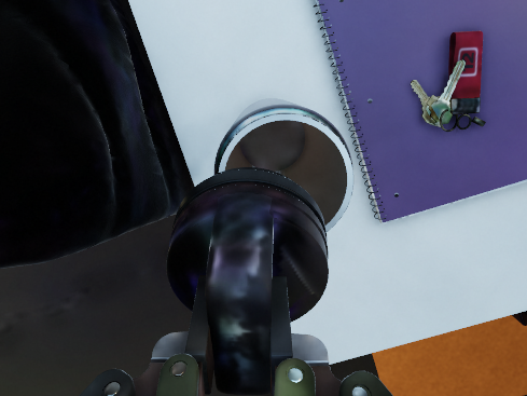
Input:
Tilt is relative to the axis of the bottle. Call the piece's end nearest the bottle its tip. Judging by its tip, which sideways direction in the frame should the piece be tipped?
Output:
Left

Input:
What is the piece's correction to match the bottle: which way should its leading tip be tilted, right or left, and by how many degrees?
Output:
Left, 4 degrees

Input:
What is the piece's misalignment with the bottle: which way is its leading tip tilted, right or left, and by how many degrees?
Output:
Right, 4 degrees

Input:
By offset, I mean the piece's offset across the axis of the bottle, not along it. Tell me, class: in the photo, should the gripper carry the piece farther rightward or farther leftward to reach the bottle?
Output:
It should carry it farther rightward.

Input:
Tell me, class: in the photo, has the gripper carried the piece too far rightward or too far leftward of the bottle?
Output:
It has carried it too far leftward.

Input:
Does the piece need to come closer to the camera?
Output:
Yes.

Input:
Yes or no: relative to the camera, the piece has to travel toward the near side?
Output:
Yes

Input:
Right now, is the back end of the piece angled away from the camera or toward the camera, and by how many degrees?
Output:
Away from the camera, 19 degrees

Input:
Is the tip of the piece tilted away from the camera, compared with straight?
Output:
No

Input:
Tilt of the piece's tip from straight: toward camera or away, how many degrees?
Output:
Toward, 19°
